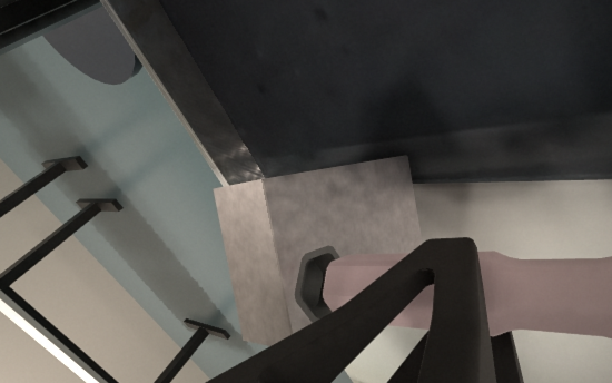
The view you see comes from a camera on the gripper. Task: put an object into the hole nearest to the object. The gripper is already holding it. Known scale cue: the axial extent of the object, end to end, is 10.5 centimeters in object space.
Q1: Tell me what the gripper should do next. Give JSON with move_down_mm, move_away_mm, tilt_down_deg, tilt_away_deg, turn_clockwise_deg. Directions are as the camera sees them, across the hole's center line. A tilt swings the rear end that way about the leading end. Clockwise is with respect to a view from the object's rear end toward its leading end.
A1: {"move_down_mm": -0.3, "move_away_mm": 12.7, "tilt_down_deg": 1, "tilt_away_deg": -2, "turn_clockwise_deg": 0}

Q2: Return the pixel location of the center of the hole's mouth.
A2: (324, 284)

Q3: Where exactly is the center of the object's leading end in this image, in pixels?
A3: (342, 286)

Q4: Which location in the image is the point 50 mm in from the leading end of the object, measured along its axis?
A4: (481, 292)

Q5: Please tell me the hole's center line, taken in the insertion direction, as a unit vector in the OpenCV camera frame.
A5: [-0.72, 0.08, 0.69]

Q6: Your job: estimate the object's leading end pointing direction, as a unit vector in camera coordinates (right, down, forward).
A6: [-0.74, 0.10, 0.66]

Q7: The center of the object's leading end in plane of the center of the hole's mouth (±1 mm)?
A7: no

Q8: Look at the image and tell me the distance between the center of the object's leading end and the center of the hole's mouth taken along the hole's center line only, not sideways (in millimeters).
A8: 22 mm

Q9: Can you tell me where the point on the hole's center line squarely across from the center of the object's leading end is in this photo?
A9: (365, 287)

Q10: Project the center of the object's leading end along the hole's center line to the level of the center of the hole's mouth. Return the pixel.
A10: (300, 284)

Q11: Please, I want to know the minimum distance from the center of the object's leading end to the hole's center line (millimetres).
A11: 13 mm
